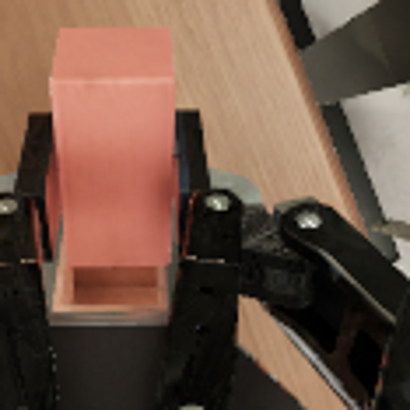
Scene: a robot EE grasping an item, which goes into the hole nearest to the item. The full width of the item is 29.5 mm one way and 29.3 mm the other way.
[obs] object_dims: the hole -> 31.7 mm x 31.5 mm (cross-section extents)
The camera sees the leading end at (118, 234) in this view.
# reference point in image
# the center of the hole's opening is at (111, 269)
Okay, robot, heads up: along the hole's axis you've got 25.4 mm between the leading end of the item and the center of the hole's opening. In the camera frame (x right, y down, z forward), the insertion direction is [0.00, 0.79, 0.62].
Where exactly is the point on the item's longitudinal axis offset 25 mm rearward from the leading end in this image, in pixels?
(116, 166)
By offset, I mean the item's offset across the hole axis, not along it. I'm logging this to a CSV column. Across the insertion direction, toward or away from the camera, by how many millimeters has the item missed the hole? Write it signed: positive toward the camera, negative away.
10.7
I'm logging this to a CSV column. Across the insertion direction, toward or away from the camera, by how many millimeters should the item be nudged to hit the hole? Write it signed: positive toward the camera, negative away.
-10.7
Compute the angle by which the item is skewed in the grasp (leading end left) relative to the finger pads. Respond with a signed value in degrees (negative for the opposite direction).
0
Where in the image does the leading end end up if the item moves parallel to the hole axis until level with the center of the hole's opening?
(120, 292)
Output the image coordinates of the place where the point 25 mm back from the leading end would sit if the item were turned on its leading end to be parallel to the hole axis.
(116, 166)
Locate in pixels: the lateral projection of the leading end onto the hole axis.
(109, 211)
